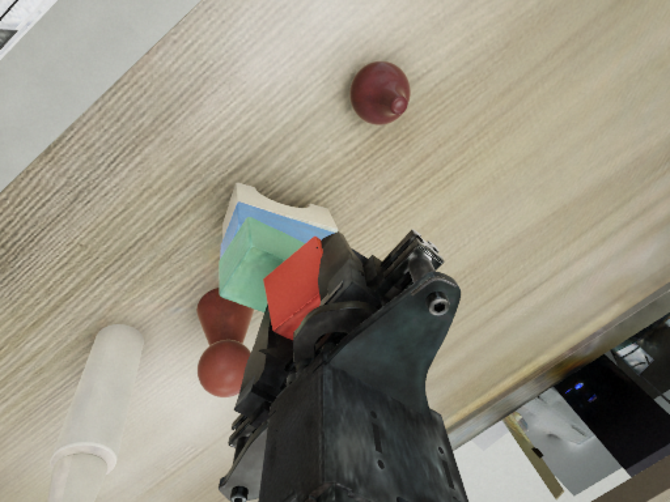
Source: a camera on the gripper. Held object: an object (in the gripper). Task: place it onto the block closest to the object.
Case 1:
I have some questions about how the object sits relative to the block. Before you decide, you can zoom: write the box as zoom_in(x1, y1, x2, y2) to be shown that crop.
zoom_in(180, 150, 450, 420)
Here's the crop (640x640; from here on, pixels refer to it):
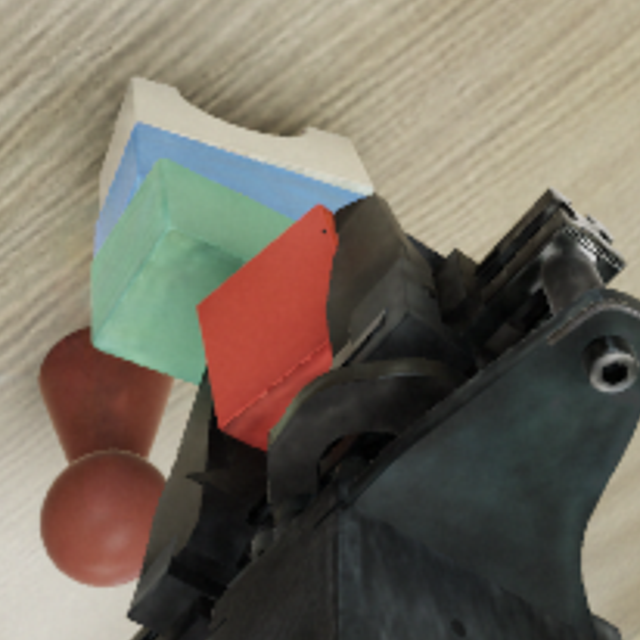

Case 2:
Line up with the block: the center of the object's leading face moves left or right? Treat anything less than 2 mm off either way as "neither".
Left

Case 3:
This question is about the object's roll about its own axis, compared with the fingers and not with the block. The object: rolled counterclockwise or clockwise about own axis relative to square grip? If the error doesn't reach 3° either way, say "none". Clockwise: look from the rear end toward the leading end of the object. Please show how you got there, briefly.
Across its leading end, its midline runs from (255, 341) to (370, 239)
Square in the fingers, that would run from (264, 346) to (361, 233)
So it's rolled about 9° clockwise
=> Clockwise

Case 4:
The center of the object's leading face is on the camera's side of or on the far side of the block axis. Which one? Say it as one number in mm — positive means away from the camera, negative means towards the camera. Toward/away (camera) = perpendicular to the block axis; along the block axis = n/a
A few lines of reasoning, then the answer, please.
Leading end at (311, 291), block at (263, 344)
Gap along the axis ≈ 5.2 mm
Pushed straight on, it lands at (306, 276)
Its miss has a component of 54.3 px towards the camera
Scale that way ≈ 4.36 px/mm
Offset = 54.3 / 4.36 = 12.5 mm
=> -12.5

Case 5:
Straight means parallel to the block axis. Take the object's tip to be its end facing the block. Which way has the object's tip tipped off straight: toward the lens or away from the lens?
Toward the lens, by 7°.

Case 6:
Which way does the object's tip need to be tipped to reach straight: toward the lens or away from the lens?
Away from the lens, by 7°.

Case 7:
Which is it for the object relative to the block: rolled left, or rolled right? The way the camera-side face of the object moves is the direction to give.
Right

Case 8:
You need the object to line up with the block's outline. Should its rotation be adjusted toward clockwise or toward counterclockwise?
It should be adjusted toward counterclockwise.

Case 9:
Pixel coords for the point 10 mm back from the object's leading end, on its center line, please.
(323, 328)

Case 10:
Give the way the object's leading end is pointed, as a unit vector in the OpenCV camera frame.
[-0.25, -0.59, 0.76]

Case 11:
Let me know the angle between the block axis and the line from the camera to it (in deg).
37

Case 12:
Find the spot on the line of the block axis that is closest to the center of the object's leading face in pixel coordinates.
(267, 361)
